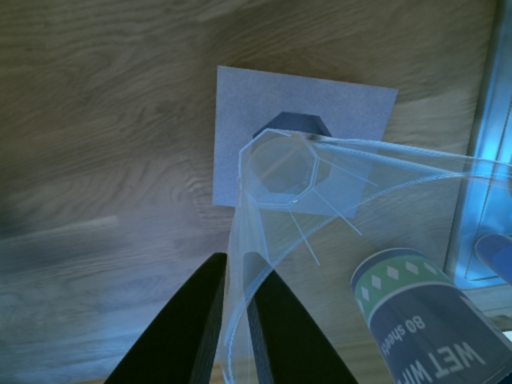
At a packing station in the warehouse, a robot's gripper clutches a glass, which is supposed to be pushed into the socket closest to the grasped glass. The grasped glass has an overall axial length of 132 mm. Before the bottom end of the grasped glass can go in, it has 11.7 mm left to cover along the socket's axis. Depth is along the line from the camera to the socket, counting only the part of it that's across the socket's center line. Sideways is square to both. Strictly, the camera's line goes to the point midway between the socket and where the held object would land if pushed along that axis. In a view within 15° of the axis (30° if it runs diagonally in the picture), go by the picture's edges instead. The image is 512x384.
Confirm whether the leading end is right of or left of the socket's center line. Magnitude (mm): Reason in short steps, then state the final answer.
Leading end at (277, 169), socket at (292, 156)
Gap along the axis ≈ 11.7 mm
Pushed straight in, it lands at (275, 164)
Its miss has a component of 18.6 px left
Scale that way ≈ 1.3 px/mm
Offset = 18.6 / 1.3 = 14.3 mm
So: Left, 14.3 mm

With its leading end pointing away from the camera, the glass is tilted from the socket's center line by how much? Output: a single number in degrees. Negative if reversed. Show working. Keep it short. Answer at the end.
Leading end at (277, 169)
50 mm back along its center line: (297, 195)
If it were straight, that would be at (285, 201)
The difference has a component of 1.4 px towards the camera
At about 1.62 px/mm, that's 1.4 / 1.62 = 0.9 mm
Its rear end leans asin(0.9 / 50) = 1° that way, so its leading end points away from the camera
So: 1

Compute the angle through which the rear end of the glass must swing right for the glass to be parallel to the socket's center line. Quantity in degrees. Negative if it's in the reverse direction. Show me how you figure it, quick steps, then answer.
Leading end at (277, 169)
50 mm back along its center line: (297, 195)
If it were straight, that would be at (285, 201)
The difference has a component of 12.9 px right
At about 1.86 px/mm, that's 12.9 / 1.86 = 6.9 mm
Its rear end leans asin(6.9 / 50) = 8° that way, so its leading end points left
So: -8
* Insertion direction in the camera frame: [-0.01, -0.44, 0.90]
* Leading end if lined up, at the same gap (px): (295, 161)
